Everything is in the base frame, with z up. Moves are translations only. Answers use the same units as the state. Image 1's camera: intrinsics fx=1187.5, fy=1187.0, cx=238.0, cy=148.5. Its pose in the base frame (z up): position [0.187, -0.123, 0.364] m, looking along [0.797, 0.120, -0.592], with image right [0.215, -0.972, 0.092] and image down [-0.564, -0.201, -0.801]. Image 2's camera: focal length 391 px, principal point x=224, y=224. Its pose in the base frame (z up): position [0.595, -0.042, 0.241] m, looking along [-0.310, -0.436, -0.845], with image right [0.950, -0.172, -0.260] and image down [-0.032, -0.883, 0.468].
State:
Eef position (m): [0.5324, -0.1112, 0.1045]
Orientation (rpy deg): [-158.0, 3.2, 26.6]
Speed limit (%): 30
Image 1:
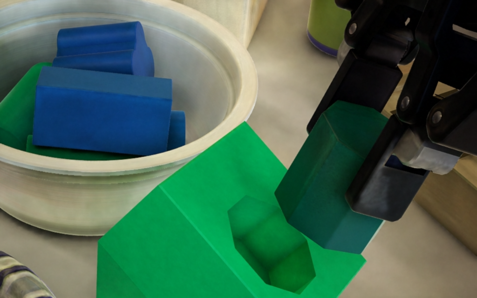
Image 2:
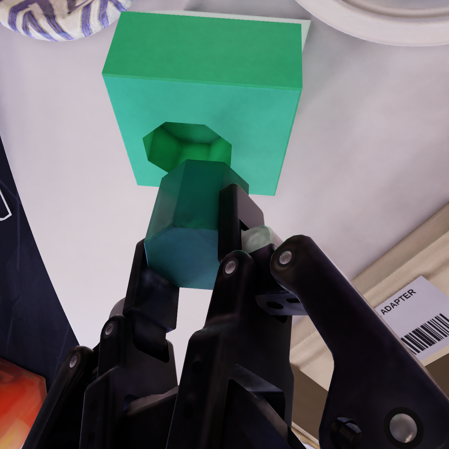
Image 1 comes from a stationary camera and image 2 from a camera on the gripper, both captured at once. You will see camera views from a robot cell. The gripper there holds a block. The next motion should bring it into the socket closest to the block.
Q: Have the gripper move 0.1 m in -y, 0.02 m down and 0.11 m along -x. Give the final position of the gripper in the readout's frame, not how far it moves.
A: [0.4224, -0.2112, 0.0845]
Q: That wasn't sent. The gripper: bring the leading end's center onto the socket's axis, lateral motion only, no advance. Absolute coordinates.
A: [0.5244, -0.1051, 0.1090]
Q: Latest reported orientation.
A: [-158.0, 3.2, 26.6]
